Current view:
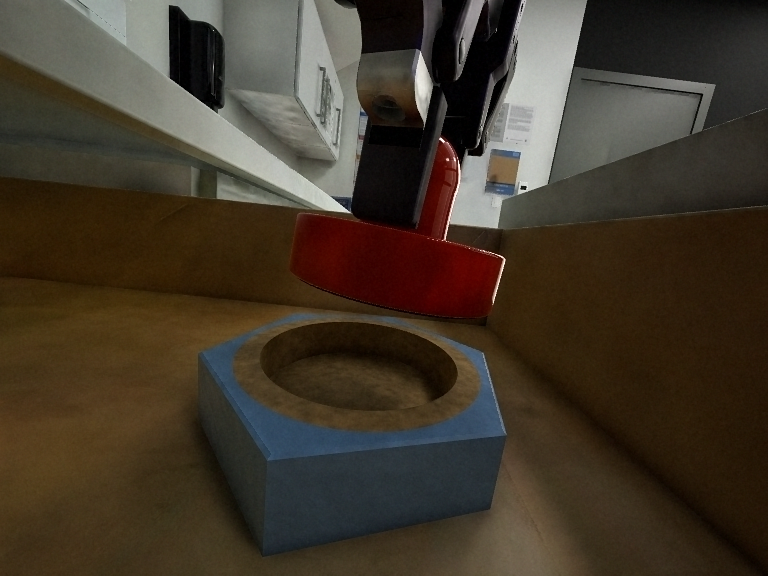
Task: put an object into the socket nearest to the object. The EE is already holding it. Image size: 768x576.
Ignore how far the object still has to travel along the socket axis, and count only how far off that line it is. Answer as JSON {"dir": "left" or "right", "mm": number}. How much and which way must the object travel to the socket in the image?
{"dir": "left", "mm": 8}
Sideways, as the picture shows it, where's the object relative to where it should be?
Too far right
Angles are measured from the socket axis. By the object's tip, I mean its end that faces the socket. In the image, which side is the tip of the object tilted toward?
Left
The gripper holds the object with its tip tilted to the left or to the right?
The tip is tilted to the left.
